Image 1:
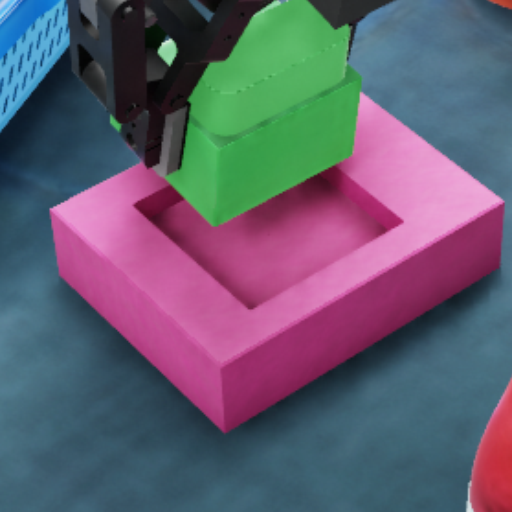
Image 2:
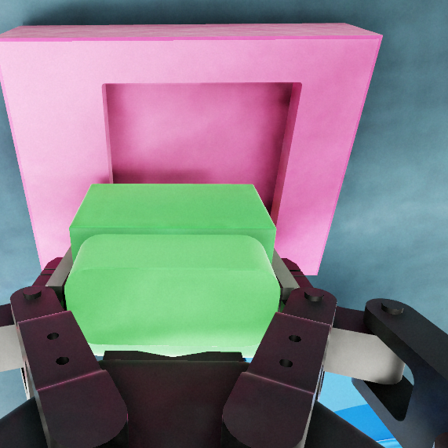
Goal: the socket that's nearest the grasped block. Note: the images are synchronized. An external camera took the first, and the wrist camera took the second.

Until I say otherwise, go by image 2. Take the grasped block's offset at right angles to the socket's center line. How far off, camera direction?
31.8 mm too far from the camera.
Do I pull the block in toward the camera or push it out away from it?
Pull it in toward the camera, 31.8 mm.
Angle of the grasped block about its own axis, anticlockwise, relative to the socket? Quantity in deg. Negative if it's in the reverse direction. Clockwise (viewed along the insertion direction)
0
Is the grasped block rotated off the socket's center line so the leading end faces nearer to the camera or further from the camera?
further
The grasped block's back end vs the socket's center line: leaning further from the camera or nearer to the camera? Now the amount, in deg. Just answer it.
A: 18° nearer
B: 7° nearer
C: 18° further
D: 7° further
B
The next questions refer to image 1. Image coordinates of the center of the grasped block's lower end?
(231, 138)
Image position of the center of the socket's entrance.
(267, 213)
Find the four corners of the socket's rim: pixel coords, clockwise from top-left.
(131, 204), (284, 124), (405, 221), (250, 310)
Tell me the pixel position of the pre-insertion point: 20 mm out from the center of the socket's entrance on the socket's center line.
(266, 169)
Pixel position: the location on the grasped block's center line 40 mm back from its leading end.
(236, 54)
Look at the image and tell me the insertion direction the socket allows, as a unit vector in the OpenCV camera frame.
[-0.02, 0.70, 0.72]
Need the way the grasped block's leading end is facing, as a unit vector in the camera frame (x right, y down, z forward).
[-0.11, 0.64, 0.76]
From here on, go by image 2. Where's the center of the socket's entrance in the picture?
(197, 174)
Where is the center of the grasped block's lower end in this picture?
(171, 254)
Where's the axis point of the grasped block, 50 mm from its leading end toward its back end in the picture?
(171, 336)
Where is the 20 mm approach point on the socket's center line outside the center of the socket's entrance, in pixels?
(201, 199)
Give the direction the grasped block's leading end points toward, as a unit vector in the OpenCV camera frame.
[0.03, -0.46, 0.89]
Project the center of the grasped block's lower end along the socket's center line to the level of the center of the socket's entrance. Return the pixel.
(170, 244)
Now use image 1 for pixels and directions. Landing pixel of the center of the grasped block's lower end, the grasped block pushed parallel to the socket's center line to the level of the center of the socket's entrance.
(232, 153)
